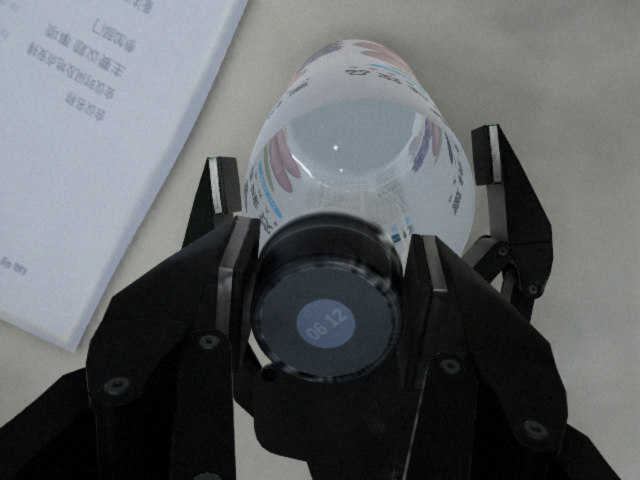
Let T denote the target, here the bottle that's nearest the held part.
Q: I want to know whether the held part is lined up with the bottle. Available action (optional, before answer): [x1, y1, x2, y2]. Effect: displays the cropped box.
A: [190, 110, 510, 430]
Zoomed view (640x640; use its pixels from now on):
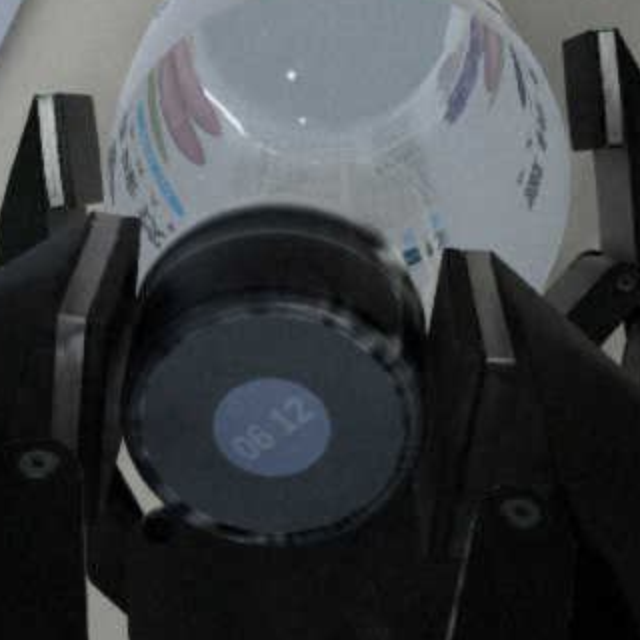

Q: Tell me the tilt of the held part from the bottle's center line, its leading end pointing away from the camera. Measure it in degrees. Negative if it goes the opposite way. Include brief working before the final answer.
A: If it were straight, the held part would be seen about 24° from end-on
It's seen about 30° from end-on
Its back end leans 30 - 24 = 6° away from the camera, so its leading end points towards the camera
So: -6

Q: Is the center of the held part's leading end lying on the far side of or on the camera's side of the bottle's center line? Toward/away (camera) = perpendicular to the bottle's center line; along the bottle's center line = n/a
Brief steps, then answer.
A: Leading end at (279,325), bottle at (338,315)
Gap along the axis ≈ 4.4 mm
Pushed straight on, it lands at (281,308)
Its miss has a component of 5.9 px towards the camera
Scale that way ≈ 8.12 px/mm
Offset = 5.9 / 8.12 = 0.7 mm
So: camera's side

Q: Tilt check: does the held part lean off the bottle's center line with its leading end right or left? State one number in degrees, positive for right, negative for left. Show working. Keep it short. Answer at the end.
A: Leading end at (279,325)
20 mm back along its center line: (272,428)
If it were straight, that would be at (274,410)
The difference has a component of 1.8 px left
At about 10.34 px/mm, that's 1.8 / 10.34 = 0.2 mm
Its back end leans asin(0.2 / 20) = 1° that way, so its leading end points right
So: +1

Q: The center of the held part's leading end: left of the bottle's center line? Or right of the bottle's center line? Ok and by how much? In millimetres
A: left, 6.5 mm

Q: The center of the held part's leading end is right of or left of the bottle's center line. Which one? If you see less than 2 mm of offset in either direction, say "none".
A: left
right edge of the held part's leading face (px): (425,328)
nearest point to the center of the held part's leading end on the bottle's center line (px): (339,332)
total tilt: 6°
